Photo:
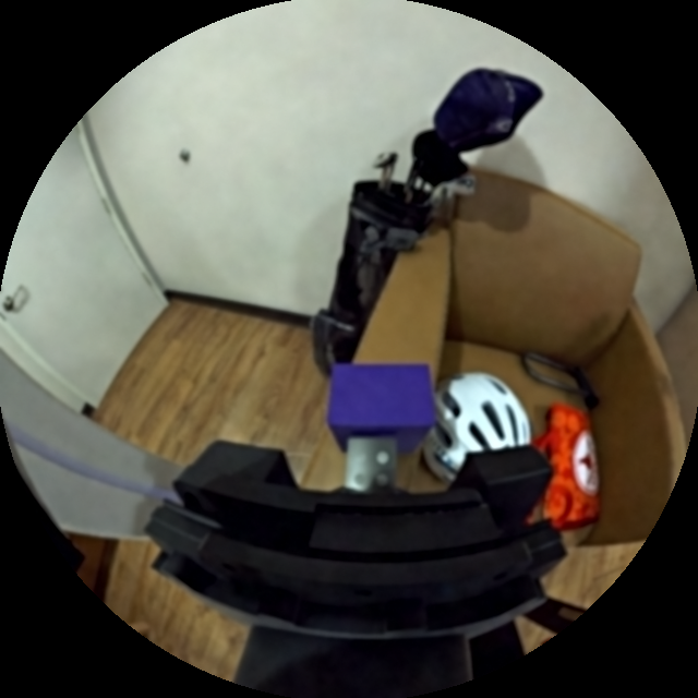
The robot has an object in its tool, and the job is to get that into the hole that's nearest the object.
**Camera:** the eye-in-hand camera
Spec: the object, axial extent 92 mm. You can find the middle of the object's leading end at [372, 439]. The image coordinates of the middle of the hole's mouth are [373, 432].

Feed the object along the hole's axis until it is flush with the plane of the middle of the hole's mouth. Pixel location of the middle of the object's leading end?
[372, 431]
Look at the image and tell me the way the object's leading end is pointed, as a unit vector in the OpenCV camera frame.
[0.06, -0.80, 0.59]
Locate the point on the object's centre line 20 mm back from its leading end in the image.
[371, 467]
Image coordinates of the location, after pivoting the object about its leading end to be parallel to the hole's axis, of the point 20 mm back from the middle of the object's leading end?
[371, 467]
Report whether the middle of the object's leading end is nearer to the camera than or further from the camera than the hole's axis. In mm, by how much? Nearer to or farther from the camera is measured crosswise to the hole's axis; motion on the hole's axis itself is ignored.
Unclear from this view: somewhere between 7 mm nearer and 5 mm further. A closer look or another angle would help.
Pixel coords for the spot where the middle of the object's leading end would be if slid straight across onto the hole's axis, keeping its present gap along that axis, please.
[373, 440]
